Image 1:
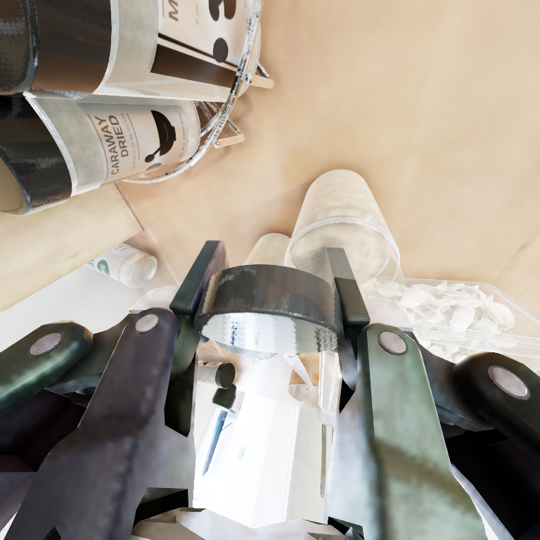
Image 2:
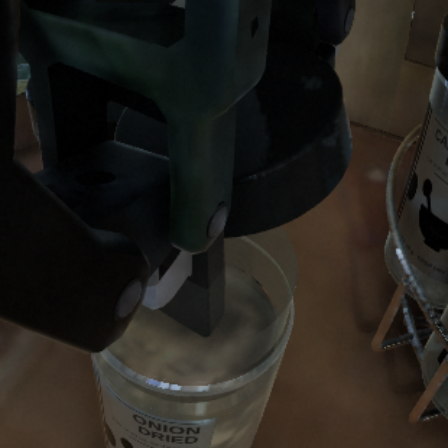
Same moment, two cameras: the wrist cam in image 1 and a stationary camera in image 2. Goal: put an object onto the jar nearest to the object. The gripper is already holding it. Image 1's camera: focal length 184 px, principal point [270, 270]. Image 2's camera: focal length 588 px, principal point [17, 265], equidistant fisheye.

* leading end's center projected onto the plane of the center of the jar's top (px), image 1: [277, 284]
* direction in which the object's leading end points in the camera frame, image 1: [0.10, -0.83, 0.56]
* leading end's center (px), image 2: [240, 155]
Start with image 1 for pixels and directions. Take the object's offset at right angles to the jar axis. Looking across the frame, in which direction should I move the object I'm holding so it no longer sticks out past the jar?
To the right.
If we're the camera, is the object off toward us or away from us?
away from us
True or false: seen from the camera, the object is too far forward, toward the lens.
False
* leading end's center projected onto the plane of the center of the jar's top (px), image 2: [237, 189]
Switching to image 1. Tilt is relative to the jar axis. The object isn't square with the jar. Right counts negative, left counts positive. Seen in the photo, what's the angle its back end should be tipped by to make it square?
9.2°
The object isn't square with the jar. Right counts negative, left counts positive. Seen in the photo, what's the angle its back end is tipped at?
-9.2°
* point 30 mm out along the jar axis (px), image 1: [337, 384]
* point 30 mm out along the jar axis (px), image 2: [197, 121]
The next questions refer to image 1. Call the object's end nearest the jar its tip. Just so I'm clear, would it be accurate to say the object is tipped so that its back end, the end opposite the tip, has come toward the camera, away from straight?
No
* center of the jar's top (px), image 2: [192, 258]
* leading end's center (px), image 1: [271, 301]
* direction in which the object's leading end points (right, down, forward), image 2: [0.47, 0.64, 0.60]
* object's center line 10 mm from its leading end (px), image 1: [268, 330]
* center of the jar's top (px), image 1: [337, 290]
